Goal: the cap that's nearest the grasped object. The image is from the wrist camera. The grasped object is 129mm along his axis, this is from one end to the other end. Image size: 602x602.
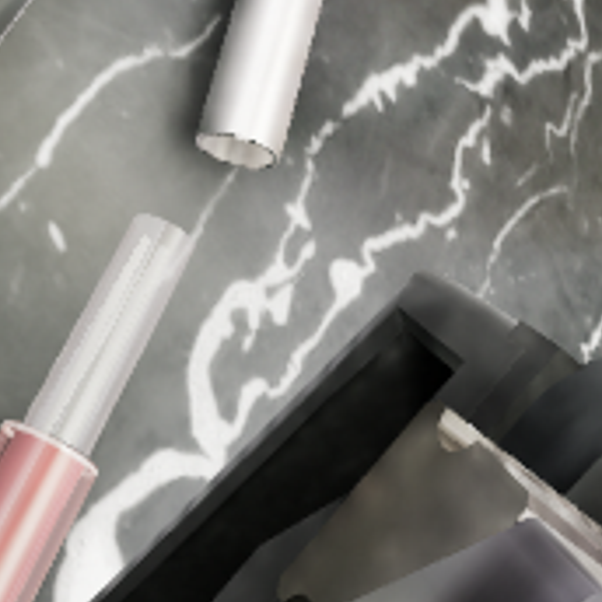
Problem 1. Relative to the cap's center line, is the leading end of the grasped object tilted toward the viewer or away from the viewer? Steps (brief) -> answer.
If it were straight, the grasped object would be seen about 75° from end-on
It's seen about 69° from end-on
Its tail end leans 75 - 69 = 6° toward the viewer, so its leading end points away from the viewer
Answer: Away

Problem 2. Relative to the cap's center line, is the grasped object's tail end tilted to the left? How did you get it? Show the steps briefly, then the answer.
Leading end at [164, 233]
30 mm back along its center line: [72, 405]
If it were straight, that would be at [107, 423]
The difference has a component of 37.6 px to the left
At about 6.88 px/mm, that's 37.6 / 6.88 = 5.5 mm
Its tail end leans asin(5.5 / 30) = 11° that way, so its leading end points to the right
Answer: Yes

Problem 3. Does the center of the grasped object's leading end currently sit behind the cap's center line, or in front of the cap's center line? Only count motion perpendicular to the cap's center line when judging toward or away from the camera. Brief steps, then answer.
Leading end at [164, 233], cap at [236, 151]
Gap along the axis ≈ 17.4 mm
Pushed straight in, it lands at [194, 133]
Its miss has a component of 5.6 px toward the viewer
Scale that way ≈ 2.21 px/mm
Offset = 5.6 / 2.21 = 2.5 mm
Answer: In front

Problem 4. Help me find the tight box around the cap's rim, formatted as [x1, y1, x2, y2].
[201, 134, 272, 166]

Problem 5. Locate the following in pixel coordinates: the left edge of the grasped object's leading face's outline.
[133, 218]

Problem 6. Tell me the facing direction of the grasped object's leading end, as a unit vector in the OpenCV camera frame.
[0.45, -0.80, 0.40]
